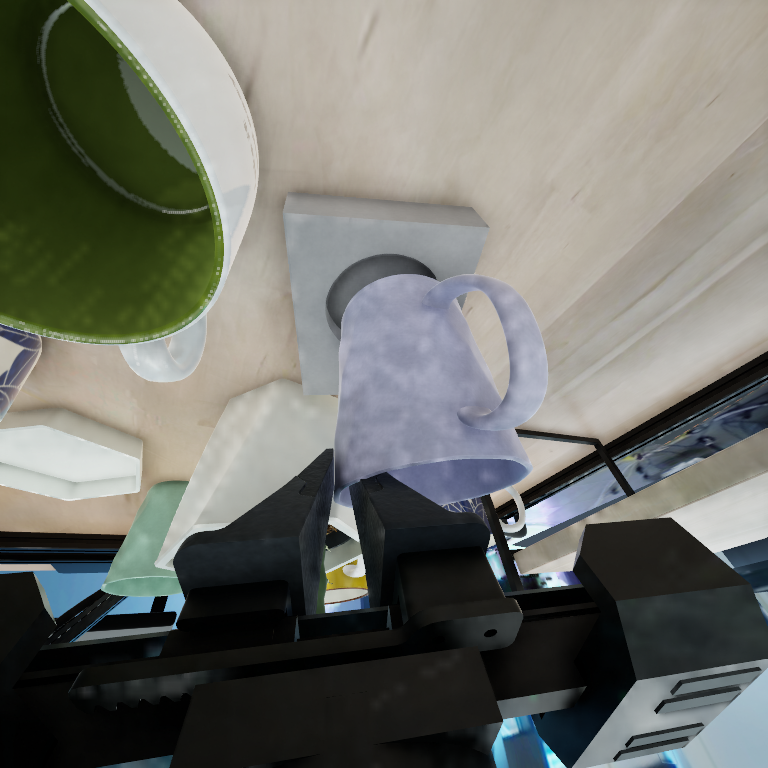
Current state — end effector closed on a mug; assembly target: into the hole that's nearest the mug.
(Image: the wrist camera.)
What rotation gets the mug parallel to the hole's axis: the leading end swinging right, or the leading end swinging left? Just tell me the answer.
left
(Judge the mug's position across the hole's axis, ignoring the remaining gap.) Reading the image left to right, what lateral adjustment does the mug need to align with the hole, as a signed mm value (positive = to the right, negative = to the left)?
-7 mm
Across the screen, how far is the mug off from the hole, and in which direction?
7 mm to the right
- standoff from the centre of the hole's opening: 8 mm
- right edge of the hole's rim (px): (443, 296)
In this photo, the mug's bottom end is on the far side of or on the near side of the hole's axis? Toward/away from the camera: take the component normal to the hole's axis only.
far side
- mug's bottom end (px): (399, 320)
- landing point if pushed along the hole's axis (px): (397, 312)
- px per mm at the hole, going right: 1.6
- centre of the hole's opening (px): (385, 311)
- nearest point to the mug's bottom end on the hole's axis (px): (386, 318)
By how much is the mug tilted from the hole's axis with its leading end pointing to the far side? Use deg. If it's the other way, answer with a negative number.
-10
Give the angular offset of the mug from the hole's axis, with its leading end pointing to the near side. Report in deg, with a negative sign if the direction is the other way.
10
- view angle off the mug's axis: 48 deg
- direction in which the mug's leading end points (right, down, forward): [-0.11, -0.85, 0.52]
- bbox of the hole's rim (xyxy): [325, 253, 442, 355]
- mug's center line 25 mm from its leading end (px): (405, 353)
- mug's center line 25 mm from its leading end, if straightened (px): (406, 347)
